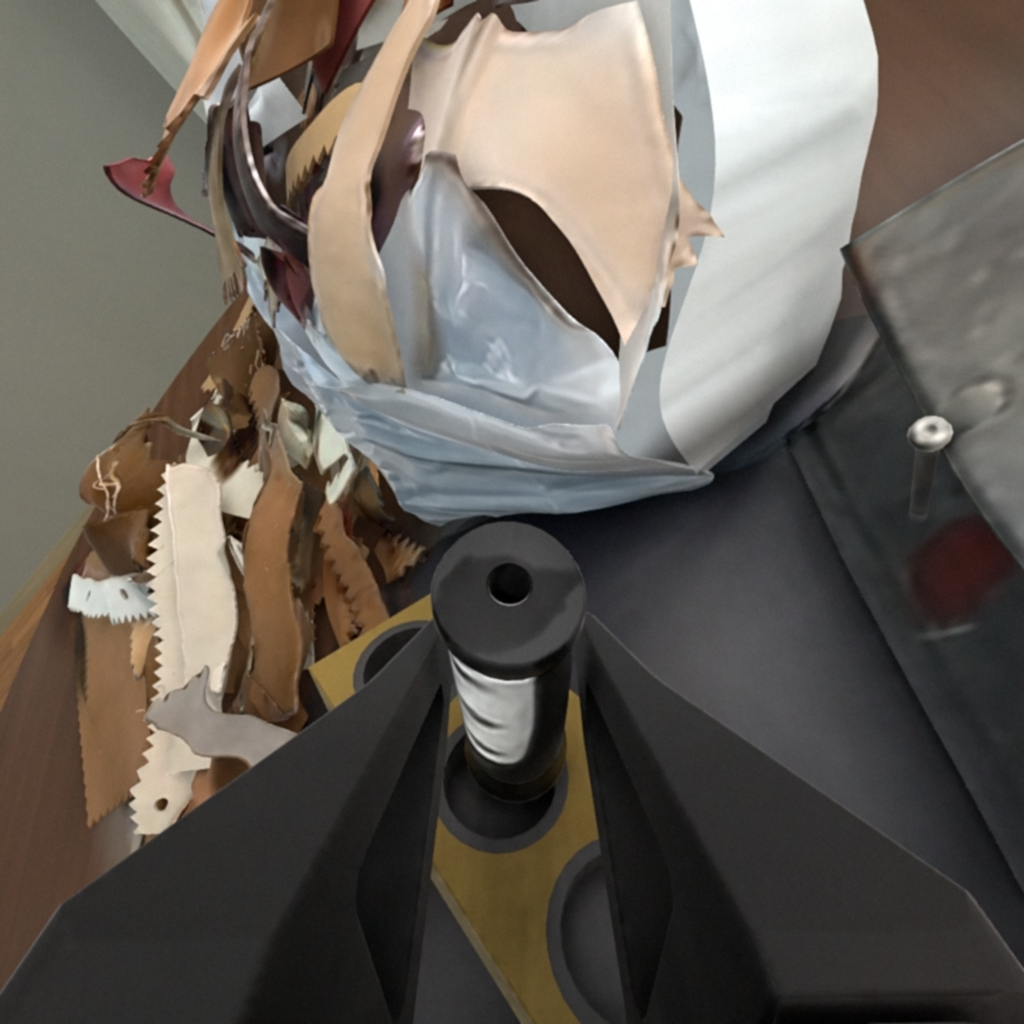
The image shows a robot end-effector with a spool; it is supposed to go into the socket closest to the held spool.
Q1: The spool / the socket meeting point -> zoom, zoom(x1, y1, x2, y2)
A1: zoom(230, 390, 710, 870)
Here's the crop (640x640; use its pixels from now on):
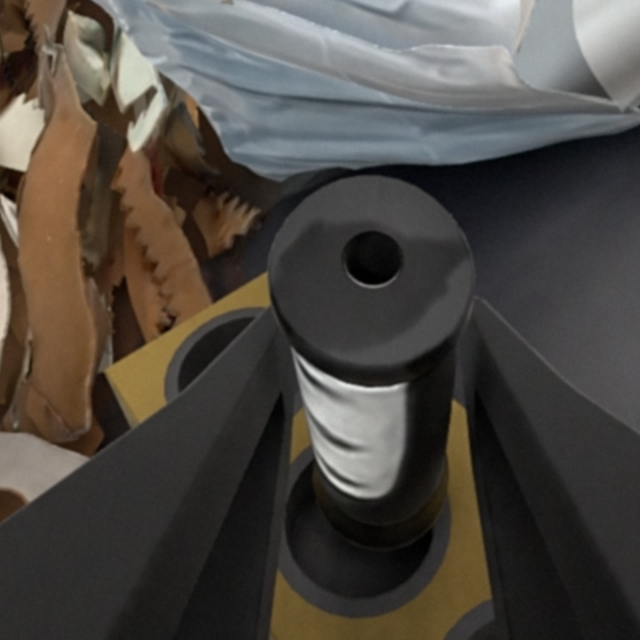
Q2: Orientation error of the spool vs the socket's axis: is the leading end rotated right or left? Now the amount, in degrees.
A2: 0°
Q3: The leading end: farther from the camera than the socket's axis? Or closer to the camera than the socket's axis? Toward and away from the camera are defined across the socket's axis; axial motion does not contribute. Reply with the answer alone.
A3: farther
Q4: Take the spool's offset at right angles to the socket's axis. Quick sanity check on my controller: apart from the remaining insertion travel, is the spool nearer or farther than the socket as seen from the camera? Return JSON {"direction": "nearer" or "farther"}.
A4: {"direction": "farther"}
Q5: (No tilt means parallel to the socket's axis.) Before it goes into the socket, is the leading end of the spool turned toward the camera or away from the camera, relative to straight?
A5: away
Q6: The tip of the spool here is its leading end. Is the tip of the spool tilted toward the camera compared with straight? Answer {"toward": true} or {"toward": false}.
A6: {"toward": false}
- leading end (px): (380, 476)
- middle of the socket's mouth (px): (360, 511)
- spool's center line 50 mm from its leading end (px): (377, 373)
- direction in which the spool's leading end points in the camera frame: [0.02, 0.67, 0.74]
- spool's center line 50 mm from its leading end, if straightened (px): (377, 334)
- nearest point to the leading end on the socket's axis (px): (359, 506)
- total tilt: 8°
